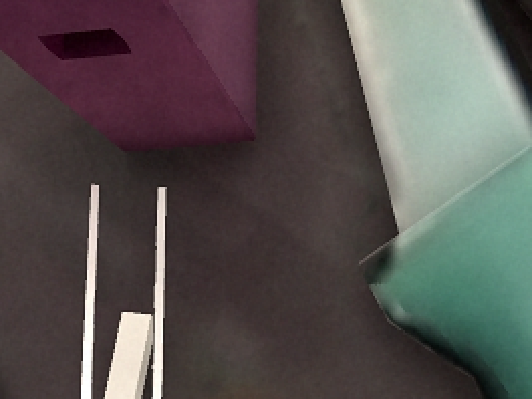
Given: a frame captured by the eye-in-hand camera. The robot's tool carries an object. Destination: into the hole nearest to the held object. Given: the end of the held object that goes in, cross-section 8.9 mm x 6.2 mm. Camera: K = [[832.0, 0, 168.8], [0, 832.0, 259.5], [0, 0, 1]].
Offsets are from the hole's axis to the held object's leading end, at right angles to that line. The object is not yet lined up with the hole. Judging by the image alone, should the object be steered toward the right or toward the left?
Toward the left
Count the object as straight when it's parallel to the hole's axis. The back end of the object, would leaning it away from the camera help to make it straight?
Yes
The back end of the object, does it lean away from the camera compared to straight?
No
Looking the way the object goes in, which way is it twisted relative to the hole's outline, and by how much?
Clockwise, 20°
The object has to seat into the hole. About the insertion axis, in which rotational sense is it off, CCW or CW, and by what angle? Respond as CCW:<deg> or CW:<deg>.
CW:20
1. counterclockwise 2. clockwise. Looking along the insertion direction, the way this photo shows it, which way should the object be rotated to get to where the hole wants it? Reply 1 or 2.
1
